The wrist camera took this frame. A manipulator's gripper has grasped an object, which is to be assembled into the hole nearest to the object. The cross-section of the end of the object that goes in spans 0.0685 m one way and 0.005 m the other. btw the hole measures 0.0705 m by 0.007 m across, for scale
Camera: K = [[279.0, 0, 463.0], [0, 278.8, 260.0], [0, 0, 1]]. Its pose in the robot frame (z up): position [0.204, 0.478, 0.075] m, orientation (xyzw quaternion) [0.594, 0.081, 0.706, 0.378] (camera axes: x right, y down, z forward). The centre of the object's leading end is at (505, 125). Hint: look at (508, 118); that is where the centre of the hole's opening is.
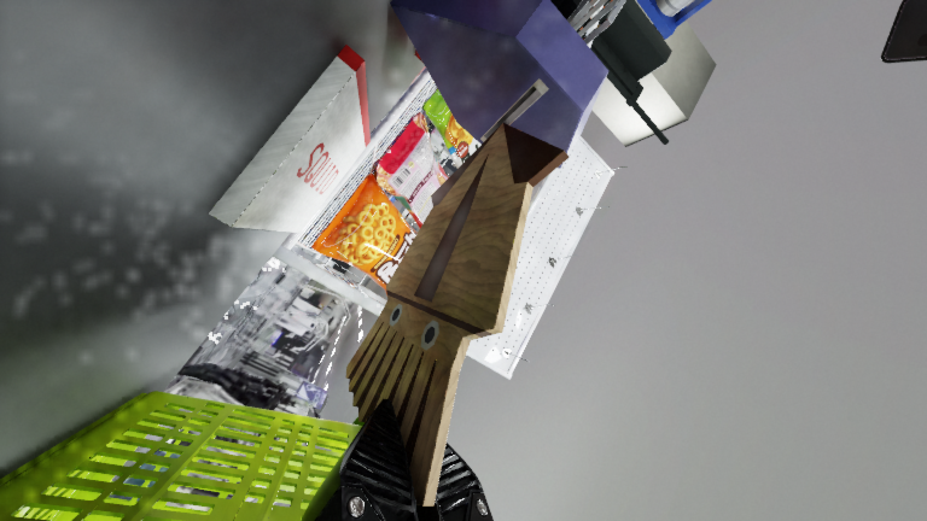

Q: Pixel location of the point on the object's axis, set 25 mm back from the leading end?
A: (491, 155)
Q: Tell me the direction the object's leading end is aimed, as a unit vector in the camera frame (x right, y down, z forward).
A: [0.39, -0.89, 0.21]
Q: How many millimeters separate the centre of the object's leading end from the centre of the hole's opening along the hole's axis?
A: 12.5 mm
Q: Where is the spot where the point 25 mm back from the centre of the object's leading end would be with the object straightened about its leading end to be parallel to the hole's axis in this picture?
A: (486, 153)
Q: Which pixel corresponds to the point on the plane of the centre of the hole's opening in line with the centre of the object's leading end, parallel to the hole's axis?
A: (514, 111)
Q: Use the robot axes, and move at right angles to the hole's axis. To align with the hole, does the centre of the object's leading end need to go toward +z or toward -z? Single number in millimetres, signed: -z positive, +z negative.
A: -0.2
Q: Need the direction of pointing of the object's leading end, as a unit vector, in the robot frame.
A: [0.58, 0.80, -0.14]
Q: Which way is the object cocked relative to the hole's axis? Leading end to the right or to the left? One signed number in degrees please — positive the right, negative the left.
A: -8
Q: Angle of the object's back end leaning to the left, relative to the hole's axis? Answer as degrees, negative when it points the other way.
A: -8
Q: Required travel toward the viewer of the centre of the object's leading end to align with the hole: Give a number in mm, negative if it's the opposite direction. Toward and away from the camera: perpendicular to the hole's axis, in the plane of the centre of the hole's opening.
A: -9.3
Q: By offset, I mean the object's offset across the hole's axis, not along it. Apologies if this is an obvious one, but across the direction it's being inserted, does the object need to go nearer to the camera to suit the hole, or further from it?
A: further
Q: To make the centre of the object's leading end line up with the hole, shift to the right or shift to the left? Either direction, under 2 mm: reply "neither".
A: neither
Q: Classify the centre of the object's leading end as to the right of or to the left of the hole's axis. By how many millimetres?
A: 1.1 mm right
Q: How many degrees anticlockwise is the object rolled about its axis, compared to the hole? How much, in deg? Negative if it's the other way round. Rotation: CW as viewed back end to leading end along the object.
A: -12
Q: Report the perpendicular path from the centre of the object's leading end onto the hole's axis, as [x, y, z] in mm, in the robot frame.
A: [7.9, -5.0, 0.2]
